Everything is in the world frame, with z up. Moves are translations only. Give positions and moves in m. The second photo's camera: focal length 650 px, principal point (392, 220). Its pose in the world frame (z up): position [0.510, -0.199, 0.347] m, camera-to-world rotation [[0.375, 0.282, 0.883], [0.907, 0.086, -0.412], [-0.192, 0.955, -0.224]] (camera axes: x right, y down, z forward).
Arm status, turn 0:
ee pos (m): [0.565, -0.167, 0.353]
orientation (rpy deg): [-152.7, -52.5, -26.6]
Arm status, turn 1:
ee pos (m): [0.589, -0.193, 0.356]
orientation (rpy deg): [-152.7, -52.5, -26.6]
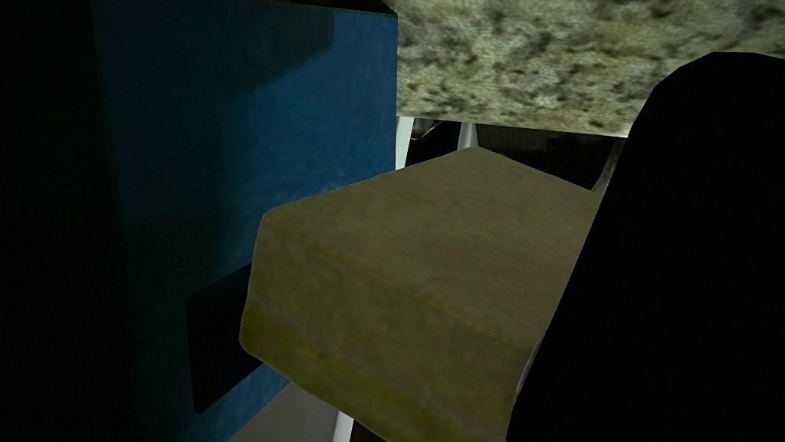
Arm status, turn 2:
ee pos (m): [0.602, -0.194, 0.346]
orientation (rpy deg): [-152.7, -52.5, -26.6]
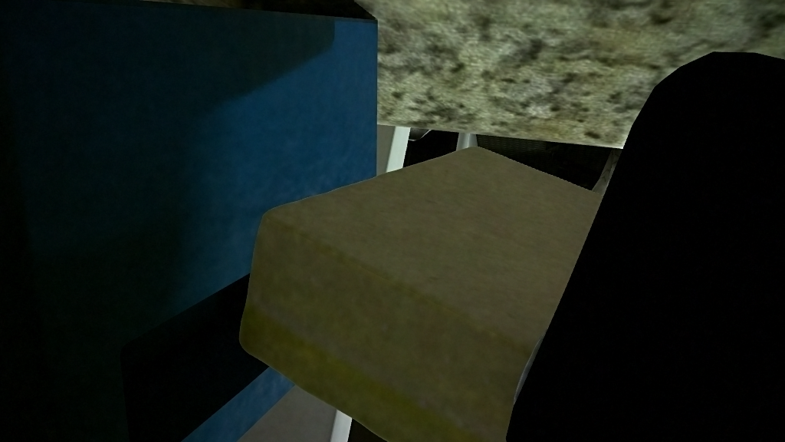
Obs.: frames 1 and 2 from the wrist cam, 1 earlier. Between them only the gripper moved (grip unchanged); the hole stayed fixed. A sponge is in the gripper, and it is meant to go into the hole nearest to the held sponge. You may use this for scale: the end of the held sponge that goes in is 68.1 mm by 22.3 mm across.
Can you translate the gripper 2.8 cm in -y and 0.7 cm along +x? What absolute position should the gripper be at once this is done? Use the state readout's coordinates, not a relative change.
[0.609, -0.222, 0.346]
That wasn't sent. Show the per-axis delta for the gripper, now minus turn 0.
[0.037, -0.027, -0.007]
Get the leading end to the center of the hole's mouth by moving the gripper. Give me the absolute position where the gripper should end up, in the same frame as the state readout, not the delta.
[0.615, -0.223, 0.367]
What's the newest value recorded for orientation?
[-152.7, -52.5, -26.6]
